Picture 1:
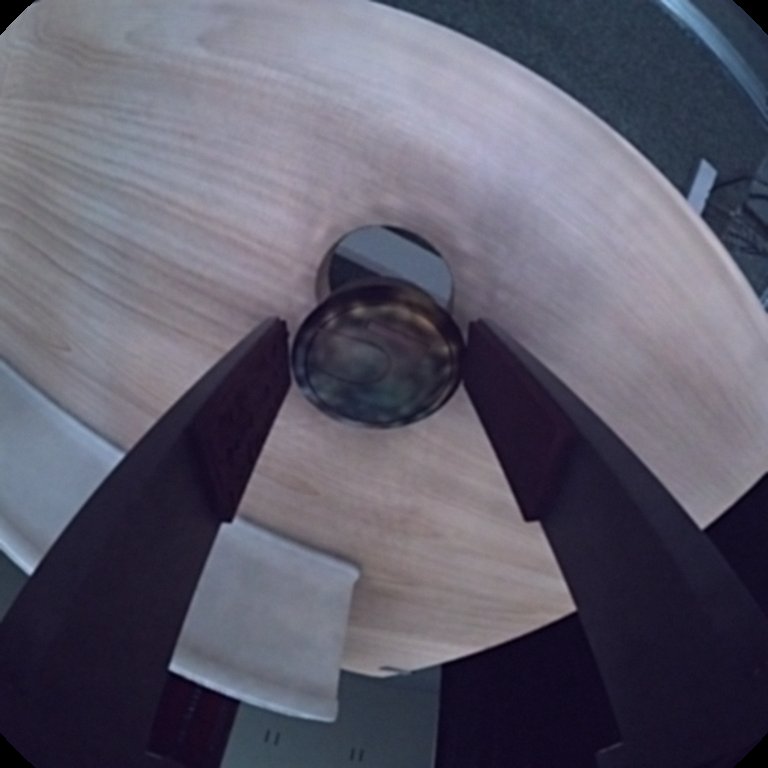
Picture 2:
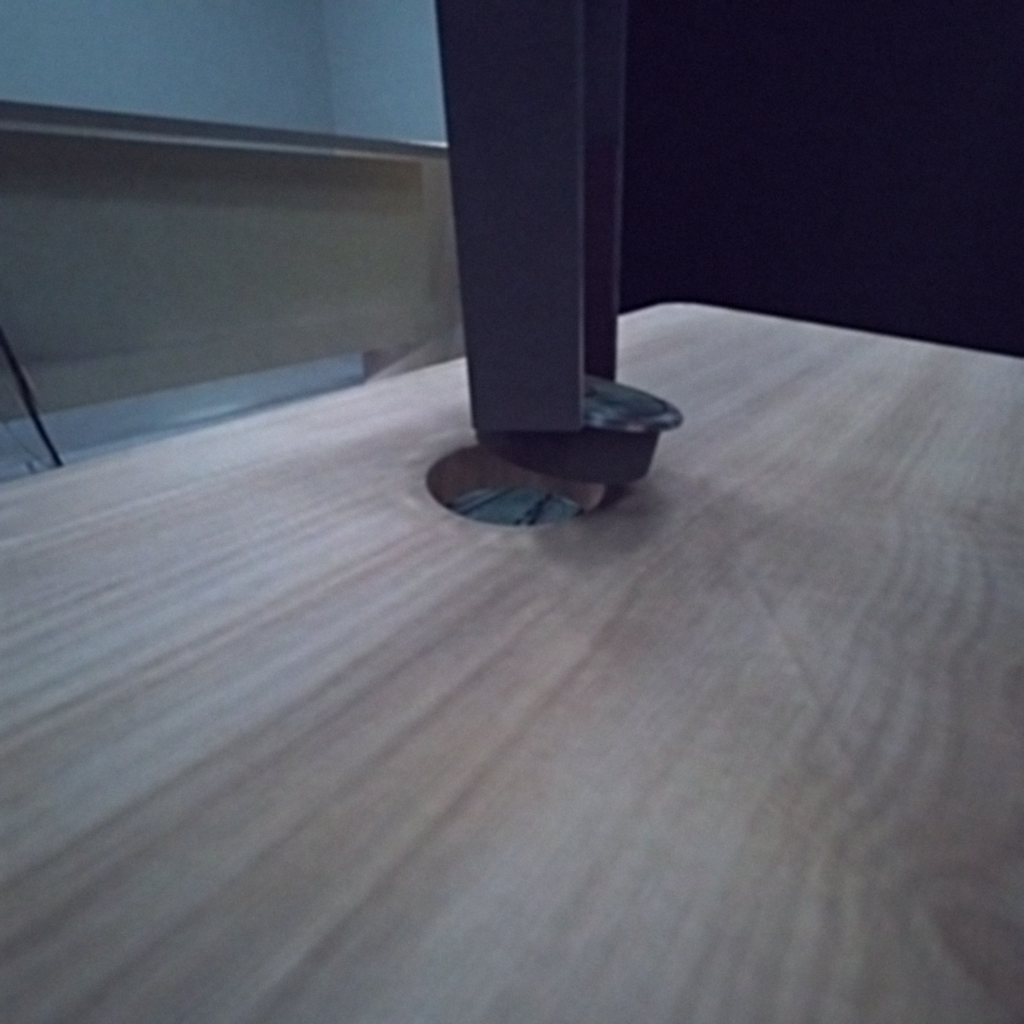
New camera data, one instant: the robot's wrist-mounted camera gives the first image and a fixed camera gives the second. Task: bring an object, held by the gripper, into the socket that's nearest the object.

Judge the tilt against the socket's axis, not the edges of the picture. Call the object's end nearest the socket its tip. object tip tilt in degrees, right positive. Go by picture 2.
-8
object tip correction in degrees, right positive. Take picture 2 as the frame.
8
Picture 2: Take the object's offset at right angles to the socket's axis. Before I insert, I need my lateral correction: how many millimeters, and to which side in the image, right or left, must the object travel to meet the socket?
10.9 mm, left
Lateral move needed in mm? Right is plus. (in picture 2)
-10.9 mm
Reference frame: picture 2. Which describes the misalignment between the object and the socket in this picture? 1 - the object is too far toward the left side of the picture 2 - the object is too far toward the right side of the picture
2
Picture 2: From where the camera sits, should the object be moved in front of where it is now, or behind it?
behind
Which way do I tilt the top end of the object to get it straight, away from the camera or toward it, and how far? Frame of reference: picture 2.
Toward the camera, 8 degrees
